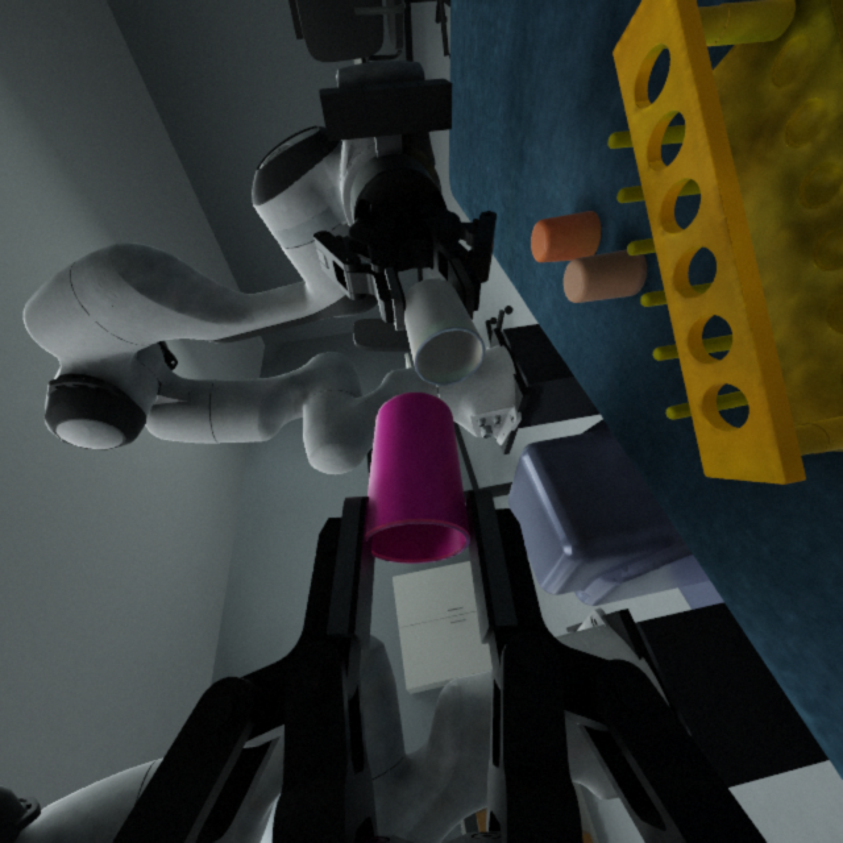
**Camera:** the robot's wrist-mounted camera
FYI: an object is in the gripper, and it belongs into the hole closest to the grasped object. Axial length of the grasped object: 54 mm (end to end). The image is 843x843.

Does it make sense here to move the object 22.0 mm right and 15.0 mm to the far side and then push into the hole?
No. Swing the object's rear end 8.6° right, pivoting on its leading end. Then make that move, and push it straight in.
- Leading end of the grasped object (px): (414, 413)
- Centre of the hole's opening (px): (450, 359)
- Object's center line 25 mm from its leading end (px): (416, 467)
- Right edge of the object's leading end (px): (448, 407)
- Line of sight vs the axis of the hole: 42.0°
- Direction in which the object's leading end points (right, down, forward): [-0.04, -0.77, 0.64]
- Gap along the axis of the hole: 40.9 mm
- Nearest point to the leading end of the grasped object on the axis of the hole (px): (473, 420)
